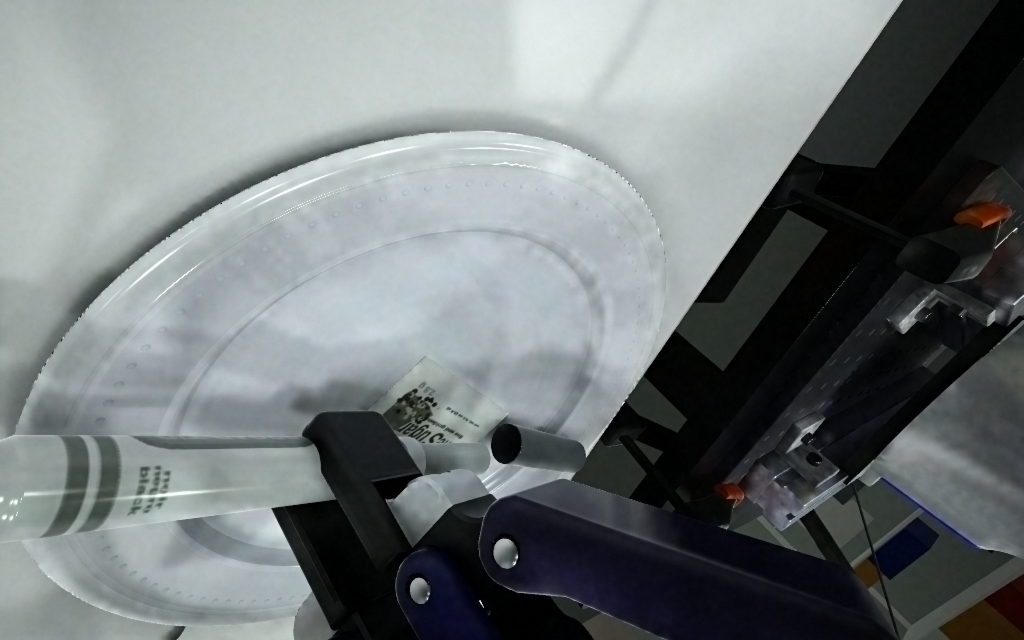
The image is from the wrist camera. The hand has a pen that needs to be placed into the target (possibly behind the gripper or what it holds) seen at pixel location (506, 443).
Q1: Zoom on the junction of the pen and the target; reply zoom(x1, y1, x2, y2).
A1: zoom(380, 390, 560, 570)
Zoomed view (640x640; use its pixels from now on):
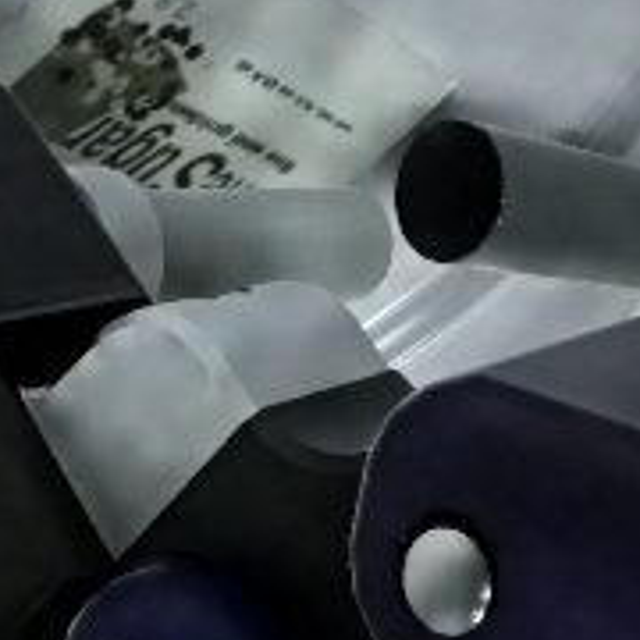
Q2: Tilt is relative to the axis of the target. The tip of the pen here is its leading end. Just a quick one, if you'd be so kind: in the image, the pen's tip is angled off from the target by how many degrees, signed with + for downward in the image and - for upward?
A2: -6°
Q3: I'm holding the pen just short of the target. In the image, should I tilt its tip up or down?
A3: Down
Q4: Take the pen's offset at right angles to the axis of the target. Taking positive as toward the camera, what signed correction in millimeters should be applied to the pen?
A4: +1.7 mm
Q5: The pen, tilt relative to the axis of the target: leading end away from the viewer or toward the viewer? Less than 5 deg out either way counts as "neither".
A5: Away
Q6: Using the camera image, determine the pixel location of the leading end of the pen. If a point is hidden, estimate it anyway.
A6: (346, 244)
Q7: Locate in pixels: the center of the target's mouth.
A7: (448, 189)
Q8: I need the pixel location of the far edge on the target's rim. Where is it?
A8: (397, 181)
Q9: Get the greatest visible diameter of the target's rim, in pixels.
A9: 141 px
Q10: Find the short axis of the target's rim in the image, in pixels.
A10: 105 px
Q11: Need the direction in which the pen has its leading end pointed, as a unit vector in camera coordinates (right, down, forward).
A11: [0.49, 0.21, 0.85]
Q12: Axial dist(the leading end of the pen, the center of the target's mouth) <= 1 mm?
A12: No
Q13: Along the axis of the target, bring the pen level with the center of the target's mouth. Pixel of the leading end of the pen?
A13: (424, 255)
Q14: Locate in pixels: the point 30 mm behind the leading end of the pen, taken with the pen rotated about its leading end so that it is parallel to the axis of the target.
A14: (108, 208)
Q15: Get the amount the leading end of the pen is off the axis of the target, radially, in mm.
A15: 7.0 mm
